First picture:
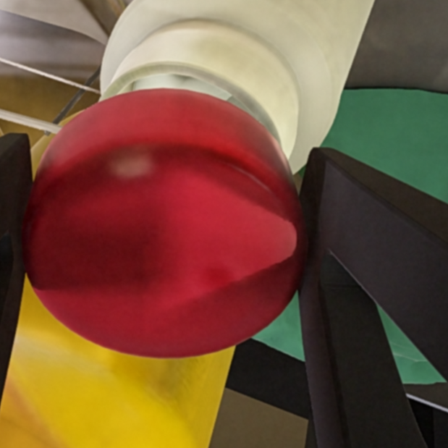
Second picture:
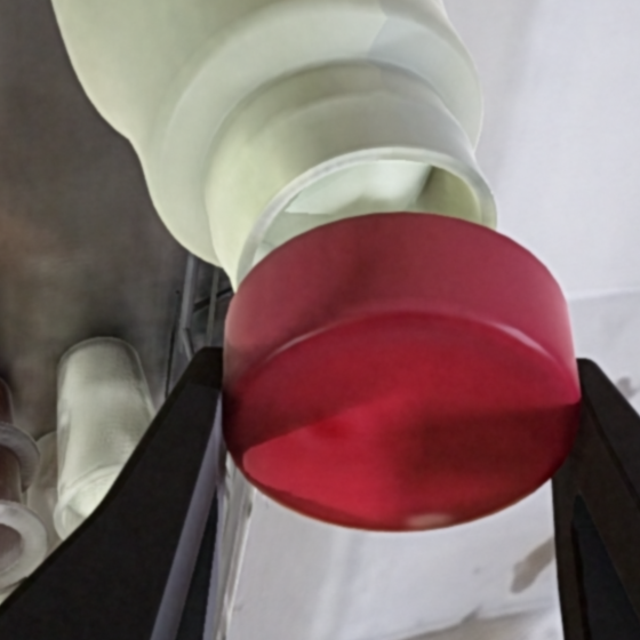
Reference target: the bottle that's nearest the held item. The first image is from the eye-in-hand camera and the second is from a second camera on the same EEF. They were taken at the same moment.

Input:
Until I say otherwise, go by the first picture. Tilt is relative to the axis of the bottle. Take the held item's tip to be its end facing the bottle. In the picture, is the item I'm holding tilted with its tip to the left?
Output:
Yes
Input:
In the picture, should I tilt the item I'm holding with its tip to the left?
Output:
No
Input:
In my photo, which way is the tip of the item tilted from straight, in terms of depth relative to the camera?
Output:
Away from the camera
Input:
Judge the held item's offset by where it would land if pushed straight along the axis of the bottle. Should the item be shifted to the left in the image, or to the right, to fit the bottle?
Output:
It should be shifted to the left.
